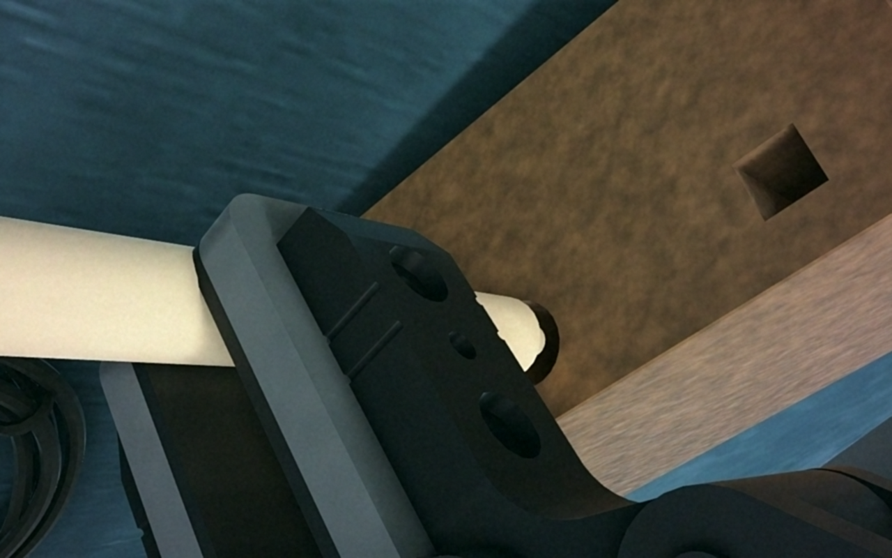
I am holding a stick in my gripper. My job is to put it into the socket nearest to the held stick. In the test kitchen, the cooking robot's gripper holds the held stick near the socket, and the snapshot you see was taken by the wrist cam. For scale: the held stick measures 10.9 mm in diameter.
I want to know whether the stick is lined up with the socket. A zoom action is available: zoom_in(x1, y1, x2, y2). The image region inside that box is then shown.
zoom_in(430, 230, 640, 440)
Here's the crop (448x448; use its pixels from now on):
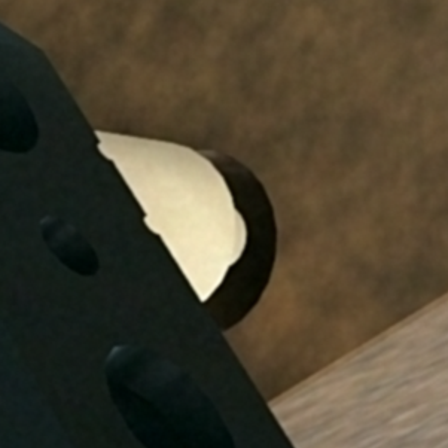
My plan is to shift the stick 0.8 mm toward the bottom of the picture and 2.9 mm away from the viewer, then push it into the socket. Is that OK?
Not yet. Swing the stick's tail end 2.9° toward the top of the picture, pivoting on its leading end. Then make that move, and guide it straight in.
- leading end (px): [222, 236]
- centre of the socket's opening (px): [196, 244]
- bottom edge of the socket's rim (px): [178, 337]
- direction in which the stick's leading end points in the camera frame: [0.62, 0.11, 0.78]
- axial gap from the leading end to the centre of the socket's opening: 1.4 mm
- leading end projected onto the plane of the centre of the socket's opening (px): [233, 238]
